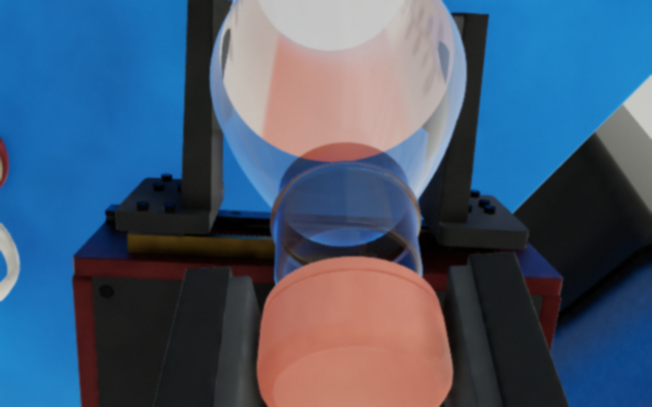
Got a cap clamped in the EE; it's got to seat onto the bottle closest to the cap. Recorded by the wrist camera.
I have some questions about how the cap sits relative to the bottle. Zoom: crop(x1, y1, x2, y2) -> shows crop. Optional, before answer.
crop(200, 107, 500, 407)
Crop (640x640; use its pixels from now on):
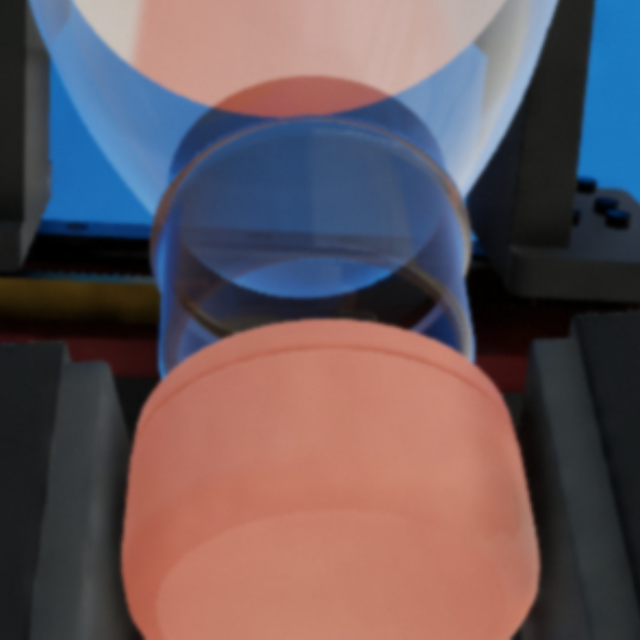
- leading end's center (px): (323, 442)
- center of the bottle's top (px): (316, 364)
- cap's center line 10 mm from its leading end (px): (327, 551)
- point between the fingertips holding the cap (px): (324, 452)
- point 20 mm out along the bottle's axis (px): (330, 577)
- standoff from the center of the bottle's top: 4.9 mm
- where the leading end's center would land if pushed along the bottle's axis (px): (320, 396)
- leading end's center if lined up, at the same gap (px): (319, 409)
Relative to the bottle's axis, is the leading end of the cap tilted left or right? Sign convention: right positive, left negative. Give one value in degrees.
1.0
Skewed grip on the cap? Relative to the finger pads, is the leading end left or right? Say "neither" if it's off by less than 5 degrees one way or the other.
neither
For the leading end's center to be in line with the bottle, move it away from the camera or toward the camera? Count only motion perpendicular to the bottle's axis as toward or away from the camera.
toward
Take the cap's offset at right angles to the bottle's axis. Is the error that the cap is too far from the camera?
Yes
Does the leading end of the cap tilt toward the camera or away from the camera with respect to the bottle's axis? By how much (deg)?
2.7 degrees toward
